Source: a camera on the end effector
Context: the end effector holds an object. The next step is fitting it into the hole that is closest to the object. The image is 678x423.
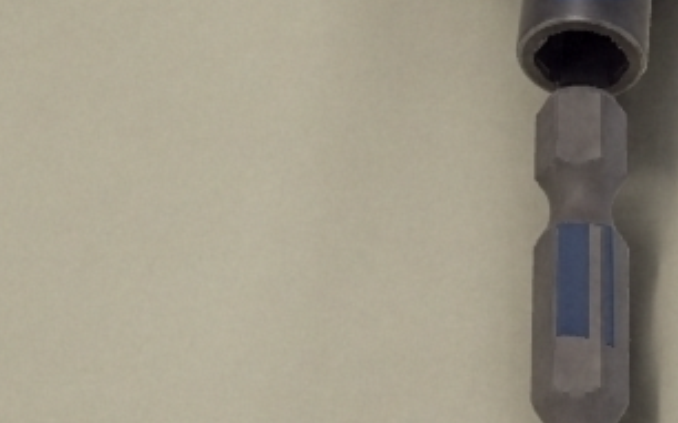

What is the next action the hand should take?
Tilt the object's rear end 4° to the left and 5° nearer to the camera, pivoting on its leading end. Move the object 1.8 mm nearer to the camera. Then push it straight in.
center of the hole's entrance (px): [581, 61]
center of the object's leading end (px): [581, 103]
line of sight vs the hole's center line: 51°
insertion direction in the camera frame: [0.04, -0.86, 0.51]
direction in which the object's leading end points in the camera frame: [-0.03, -0.91, 0.42]
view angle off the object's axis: 58°
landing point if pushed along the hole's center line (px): [583, 76]
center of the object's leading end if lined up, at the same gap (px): [579, 88]
